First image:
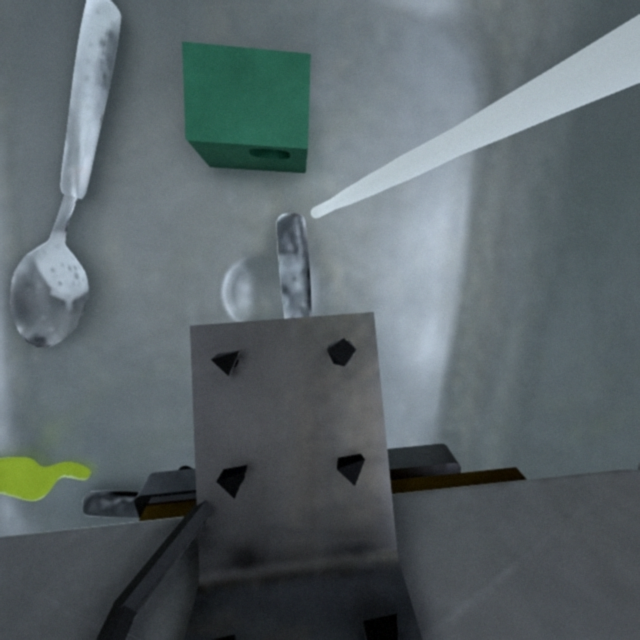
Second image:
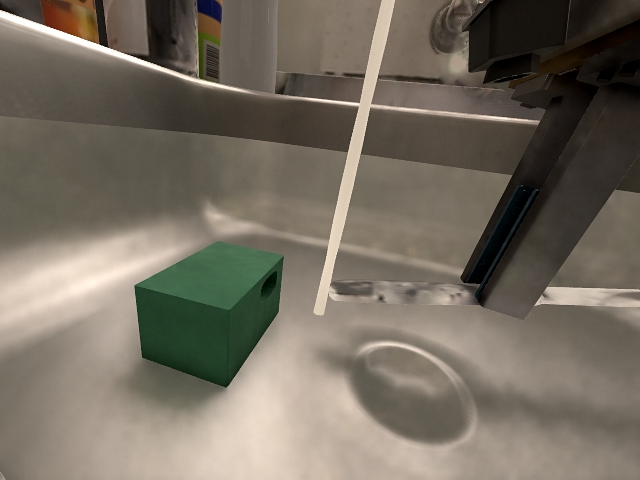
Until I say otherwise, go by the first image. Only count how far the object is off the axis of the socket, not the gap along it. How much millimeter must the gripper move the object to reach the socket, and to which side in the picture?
11 mm to the left
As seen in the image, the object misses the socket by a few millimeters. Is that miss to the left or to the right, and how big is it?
To the right, 11 mm
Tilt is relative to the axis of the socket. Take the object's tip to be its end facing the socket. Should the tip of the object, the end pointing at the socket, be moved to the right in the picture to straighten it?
Yes
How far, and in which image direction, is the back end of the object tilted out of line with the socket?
5° to the right
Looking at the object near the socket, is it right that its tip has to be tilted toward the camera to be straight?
Yes
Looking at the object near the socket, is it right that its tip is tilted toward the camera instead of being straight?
No
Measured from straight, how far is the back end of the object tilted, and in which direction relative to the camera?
10°, toward the camera
